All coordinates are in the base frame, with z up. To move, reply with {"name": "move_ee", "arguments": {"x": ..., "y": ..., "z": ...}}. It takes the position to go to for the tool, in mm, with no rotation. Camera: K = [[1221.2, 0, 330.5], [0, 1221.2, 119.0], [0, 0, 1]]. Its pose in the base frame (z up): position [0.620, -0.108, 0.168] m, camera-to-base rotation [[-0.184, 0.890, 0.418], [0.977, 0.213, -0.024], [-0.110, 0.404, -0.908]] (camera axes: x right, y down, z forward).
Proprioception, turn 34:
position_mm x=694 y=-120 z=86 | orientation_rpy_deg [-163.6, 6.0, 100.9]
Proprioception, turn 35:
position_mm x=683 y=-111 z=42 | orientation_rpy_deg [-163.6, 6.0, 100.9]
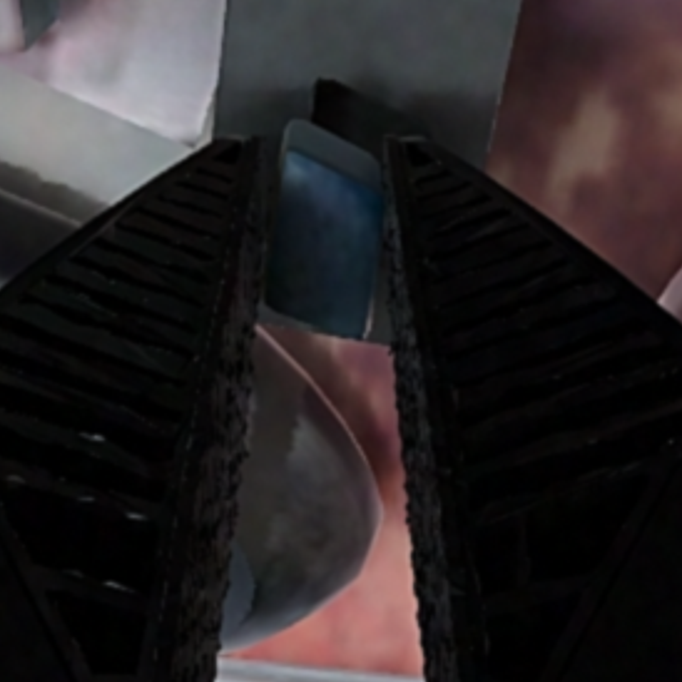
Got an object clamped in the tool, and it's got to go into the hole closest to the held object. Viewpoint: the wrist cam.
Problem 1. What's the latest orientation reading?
[-163.6, 6.0, 100.9]
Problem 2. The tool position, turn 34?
x=694 y=-120 z=86
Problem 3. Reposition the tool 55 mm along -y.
{"name": "move_ee", "arguments": {"x": 683, "y": -166, "z": 42}}
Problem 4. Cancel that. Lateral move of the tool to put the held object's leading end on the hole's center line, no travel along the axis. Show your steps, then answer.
Now at x=683 y=-111 z=42
Move by x=-1 y=4 z=0
x: 683 - 1 = 682
y: -111 + 4 = -107
z: 42 + 0 = 42
Answer: {"name": "move_ee", "arguments": {"x": 682, "y": -107, "z": 42}}
